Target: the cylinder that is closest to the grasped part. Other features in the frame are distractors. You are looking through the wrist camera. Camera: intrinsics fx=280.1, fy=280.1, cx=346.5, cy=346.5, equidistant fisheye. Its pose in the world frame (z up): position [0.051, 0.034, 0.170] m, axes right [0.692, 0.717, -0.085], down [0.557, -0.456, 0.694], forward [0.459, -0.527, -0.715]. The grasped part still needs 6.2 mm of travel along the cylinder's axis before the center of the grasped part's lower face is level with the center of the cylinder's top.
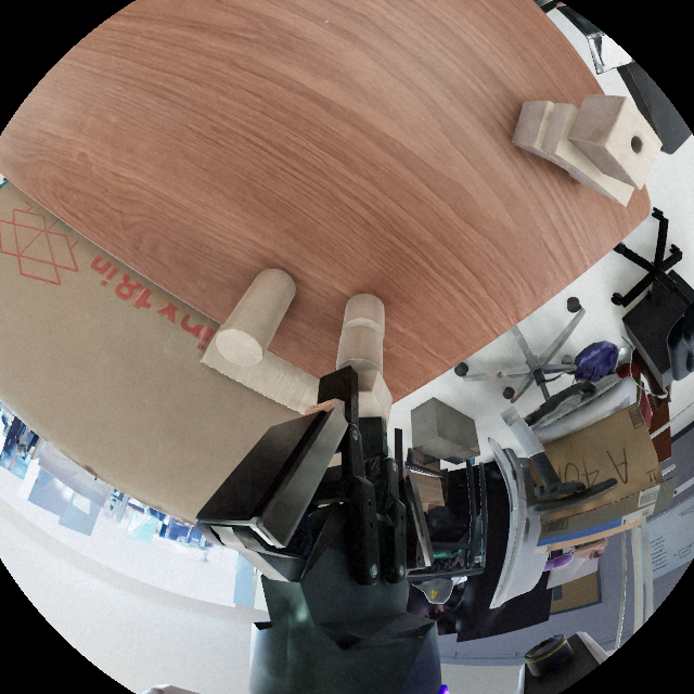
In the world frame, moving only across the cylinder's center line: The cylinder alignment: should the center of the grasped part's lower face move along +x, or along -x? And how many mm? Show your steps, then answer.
Move right ≈ -3.3 mm, along [0.70, 0.72, 0.00]
Move farther from the camera ≈ -0.6 mm, along [0.72, -0.70, 0.00]
x: -3.3 × 0.7 + -0.6 × 0.72 = -2.7 mm
So: 2.7 mm -x
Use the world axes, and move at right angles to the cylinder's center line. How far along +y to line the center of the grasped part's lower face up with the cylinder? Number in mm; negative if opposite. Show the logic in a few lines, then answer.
Move right ≈ -3.3 mm, along [0.70, 0.72, 0.00]
Move farther from the camera ≈ -0.6 mm, along [0.72, -0.70, 0.00]
y: -3.3 × 0.72 + -0.6 × -0.7 = -2.0 mm
So: -2.0
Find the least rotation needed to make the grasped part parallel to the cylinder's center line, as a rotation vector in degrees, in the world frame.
[-14, 3, 0]
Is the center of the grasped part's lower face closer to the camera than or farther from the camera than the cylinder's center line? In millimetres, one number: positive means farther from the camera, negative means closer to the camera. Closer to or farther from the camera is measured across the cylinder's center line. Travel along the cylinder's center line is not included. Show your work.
Leading end at (363, 384), cylinder at (358, 375)
Gap along the axis ≈ 6.2 mm
Pushed straight on, it lands at (364, 376)
Its miss has a component of 0.6 px farther from the camera
Scale that way ≈ 1.06 px/mm
Offset = 0.6 / 1.06 = 0.6 mm
So: 0.6
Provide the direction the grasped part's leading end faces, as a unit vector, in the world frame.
[0.05, 0.23, -0.97]
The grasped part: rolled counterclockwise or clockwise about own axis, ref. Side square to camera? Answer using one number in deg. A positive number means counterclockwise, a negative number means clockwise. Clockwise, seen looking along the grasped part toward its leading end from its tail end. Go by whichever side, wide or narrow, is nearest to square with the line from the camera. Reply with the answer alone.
29
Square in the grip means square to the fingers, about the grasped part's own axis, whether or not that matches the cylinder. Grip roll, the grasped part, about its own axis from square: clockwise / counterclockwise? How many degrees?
10° clockwise
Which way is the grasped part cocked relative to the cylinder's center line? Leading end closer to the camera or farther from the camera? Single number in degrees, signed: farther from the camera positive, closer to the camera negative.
-7
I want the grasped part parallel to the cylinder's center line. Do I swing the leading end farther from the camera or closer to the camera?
Farther
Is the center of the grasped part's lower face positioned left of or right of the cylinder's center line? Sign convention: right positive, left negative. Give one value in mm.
3.3
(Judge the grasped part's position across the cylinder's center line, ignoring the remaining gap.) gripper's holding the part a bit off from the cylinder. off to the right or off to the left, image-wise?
to the right
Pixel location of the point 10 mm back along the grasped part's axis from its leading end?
(359, 399)
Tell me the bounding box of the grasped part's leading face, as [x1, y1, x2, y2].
[331, 369, 393, 398]
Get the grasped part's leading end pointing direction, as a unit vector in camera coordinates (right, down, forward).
[0.29, -0.75, 0.60]
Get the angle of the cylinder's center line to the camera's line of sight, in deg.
50
